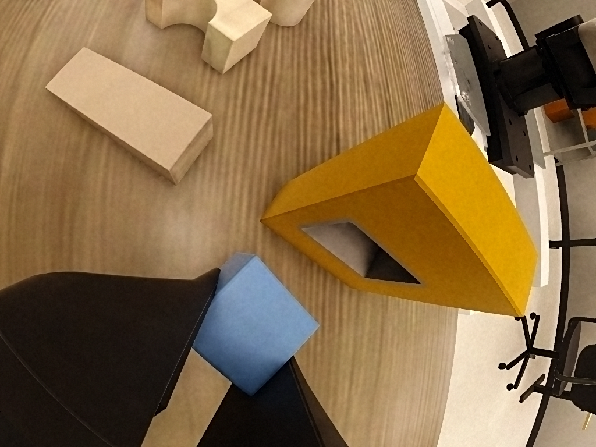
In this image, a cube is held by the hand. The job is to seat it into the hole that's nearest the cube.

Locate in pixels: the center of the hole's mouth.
[359, 255]
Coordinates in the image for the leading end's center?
[274, 286]
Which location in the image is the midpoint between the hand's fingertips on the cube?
[240, 314]
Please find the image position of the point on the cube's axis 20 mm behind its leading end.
[230, 329]
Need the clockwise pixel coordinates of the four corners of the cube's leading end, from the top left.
[236, 251], [255, 253], [322, 327], [288, 309]
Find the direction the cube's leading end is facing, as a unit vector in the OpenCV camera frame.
[0.68, -0.64, 0.35]
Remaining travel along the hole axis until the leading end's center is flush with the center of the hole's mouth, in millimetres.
23.9 mm
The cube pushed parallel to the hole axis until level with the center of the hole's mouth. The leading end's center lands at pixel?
[311, 227]
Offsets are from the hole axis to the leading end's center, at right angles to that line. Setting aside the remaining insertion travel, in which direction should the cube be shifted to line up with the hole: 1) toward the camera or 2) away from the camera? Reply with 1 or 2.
2
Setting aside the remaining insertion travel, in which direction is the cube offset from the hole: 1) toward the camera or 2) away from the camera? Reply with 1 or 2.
1
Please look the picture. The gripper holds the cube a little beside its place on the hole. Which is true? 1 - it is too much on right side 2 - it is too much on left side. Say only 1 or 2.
2
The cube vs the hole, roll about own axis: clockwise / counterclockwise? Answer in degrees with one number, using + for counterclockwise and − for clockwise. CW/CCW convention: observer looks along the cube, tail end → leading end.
0
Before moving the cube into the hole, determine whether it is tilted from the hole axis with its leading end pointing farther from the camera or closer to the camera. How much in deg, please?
6 degrees farther
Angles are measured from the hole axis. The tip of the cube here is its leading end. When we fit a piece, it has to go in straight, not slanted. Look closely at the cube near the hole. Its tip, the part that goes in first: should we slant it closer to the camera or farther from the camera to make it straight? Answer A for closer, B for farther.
A
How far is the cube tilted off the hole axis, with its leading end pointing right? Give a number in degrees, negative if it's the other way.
13
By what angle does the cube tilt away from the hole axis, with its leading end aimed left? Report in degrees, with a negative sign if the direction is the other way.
-13
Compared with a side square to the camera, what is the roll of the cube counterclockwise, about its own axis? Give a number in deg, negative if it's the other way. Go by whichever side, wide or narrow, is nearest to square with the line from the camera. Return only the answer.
-18
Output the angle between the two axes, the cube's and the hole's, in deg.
14
